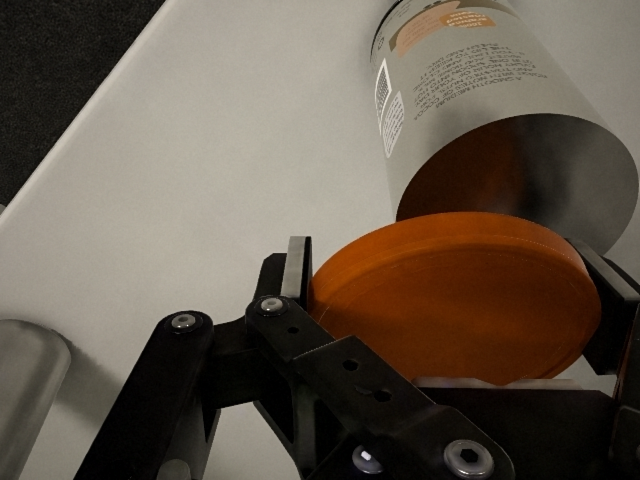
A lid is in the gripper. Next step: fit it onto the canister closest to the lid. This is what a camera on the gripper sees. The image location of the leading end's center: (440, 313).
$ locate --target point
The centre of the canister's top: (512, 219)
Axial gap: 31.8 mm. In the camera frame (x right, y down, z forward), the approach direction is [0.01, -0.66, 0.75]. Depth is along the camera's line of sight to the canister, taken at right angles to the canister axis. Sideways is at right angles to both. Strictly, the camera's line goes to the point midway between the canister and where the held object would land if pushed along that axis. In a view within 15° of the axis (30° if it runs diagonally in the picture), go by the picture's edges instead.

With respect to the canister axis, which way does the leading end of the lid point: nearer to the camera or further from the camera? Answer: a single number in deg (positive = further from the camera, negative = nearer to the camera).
-5
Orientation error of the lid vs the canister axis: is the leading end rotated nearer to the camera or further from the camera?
Nearer
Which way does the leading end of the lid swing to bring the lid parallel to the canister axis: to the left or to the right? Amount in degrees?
1° left
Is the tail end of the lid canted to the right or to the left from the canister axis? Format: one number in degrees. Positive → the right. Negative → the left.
-1
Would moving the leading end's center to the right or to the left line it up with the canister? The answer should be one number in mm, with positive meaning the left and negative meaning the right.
-27.2
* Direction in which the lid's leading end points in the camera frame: [0.00, -0.72, 0.70]
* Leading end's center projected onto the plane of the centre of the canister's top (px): (424, 237)
